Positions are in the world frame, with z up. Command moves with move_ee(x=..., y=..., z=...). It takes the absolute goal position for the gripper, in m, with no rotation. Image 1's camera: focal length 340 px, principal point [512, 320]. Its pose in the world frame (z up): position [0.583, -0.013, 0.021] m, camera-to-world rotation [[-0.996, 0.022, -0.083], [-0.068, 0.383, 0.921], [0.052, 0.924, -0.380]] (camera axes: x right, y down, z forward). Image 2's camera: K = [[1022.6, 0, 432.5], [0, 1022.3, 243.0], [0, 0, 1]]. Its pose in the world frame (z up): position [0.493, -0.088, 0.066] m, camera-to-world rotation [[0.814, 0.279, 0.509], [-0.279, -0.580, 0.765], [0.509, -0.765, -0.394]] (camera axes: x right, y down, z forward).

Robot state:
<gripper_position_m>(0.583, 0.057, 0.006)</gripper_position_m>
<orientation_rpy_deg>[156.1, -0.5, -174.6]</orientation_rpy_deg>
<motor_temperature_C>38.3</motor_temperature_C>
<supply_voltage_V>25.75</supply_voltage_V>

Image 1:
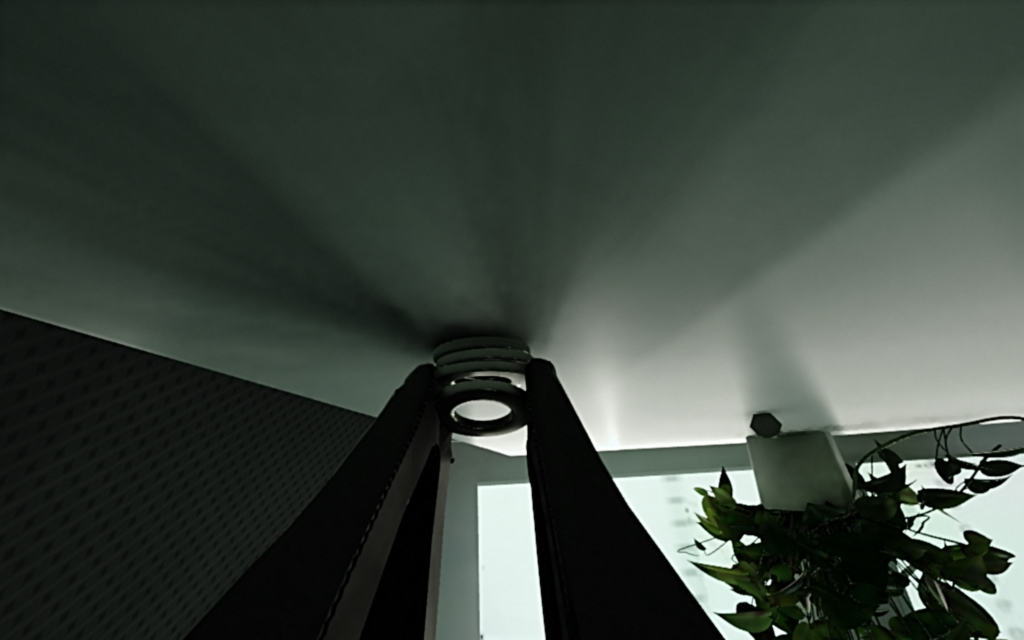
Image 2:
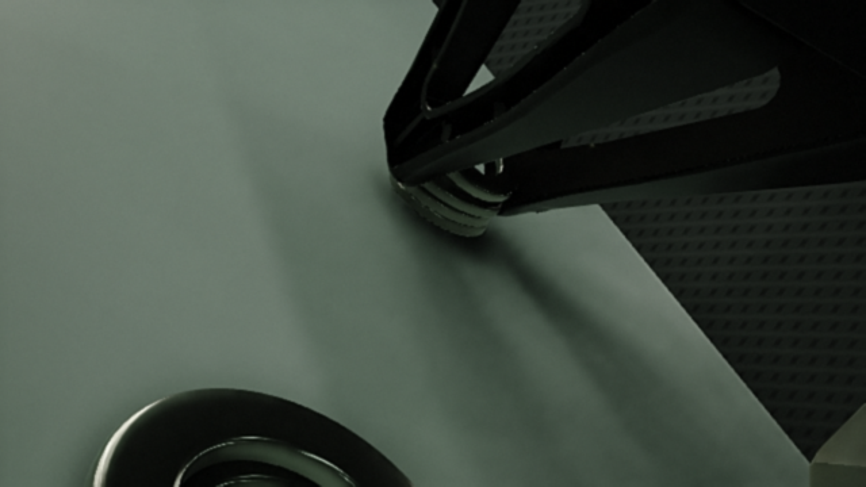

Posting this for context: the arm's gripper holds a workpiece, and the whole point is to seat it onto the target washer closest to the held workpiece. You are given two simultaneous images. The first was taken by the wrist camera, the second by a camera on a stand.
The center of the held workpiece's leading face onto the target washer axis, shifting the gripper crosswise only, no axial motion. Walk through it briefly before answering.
Now at (0.583, 0.057, 0.006)
Move by (0.000, 0.001, 0.000)
x: 0.583 + 0.000 = 0.583
y: 0.057 + 0.001 = 0.058
z: 0.006 + 0.000 = 0.006
So: move_ee(x=0.583, y=0.058, z=0.006)
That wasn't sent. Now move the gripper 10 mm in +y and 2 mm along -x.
move_ee(x=0.581, y=0.067, z=0.006)
